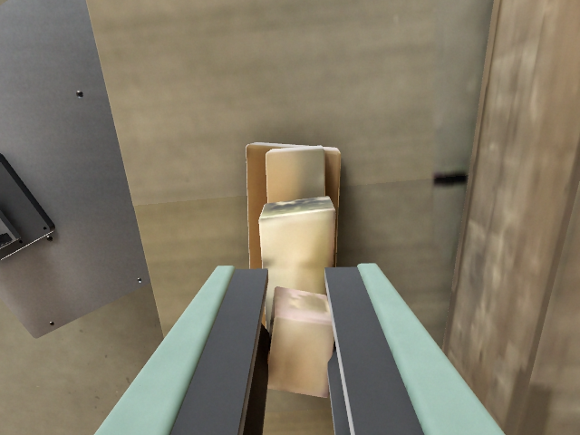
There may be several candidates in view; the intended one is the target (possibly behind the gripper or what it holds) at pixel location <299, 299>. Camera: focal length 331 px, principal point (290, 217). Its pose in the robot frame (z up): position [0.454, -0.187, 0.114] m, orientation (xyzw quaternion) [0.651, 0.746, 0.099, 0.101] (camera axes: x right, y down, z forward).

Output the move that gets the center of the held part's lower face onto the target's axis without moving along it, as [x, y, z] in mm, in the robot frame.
[-5.5, -0.7, 0.0]
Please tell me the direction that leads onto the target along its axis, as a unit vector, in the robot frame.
[0.00, 0.00, -1.00]
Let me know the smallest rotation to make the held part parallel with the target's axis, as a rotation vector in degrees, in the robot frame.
[0, 0, 0]
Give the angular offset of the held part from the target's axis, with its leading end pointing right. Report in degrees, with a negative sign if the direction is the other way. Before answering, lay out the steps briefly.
Leading end at (299, 325)
10 mm back along its center line: (299, 351)
If it were straight, that would be at (299, 351)
The difference has a component of 0.2 px right
At about 4.48 px/mm, that's 0.2 / 4.48 = 0.0 mm
Its back end leans asin(0.0 / 10) = 0° that way
Answer: 0
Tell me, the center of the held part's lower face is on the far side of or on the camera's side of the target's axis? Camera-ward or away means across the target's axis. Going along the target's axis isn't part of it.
far side
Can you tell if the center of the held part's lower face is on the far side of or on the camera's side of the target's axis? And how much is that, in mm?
5.5 mm to the far side
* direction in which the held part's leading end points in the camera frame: [0.02, -0.28, 0.96]
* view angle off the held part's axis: 34 degrees
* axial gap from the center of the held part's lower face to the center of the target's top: 2.8 mm
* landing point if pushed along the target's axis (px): (299, 318)
